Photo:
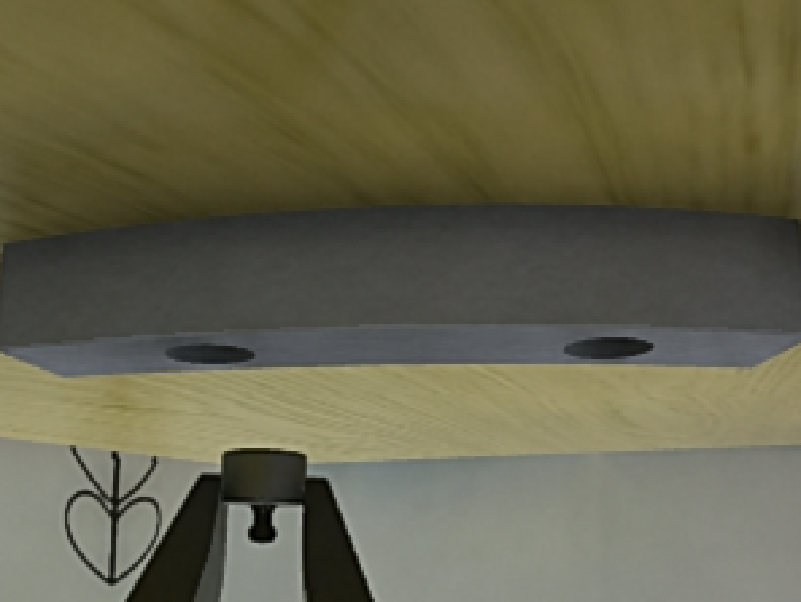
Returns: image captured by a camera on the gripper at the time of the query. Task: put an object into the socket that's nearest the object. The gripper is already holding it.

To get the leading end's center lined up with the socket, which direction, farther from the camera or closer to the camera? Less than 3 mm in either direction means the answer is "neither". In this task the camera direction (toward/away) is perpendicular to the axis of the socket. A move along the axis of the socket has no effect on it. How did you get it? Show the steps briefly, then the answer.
Leading end at (264, 453), socket at (209, 354)
Gap along the axis ≈ 16.4 mm
Pushed straight in, it lands at (266, 357)
Its miss has a component of 1.9 px farther from the camera
Scale that way ≈ 1.3 px/mm
Offset = 1.9 / 1.3 = 1.5 mm
Answer: neither
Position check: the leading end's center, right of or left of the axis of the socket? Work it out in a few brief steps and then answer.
Leading end at (264, 453), socket at (209, 354)
Gap along the axis ≈ 16.4 mm
Pushed straight in, it lands at (266, 357)
Its miss has a component of 56.3 px right
Scale that way ≈ 5.9 px/mm
Offset = 56.3 / 5.9 = 9.5 mm
Answer: Right
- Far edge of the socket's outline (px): (211, 364)
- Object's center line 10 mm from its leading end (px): (262, 512)
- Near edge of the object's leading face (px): (266, 447)
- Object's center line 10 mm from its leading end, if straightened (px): (264, 512)
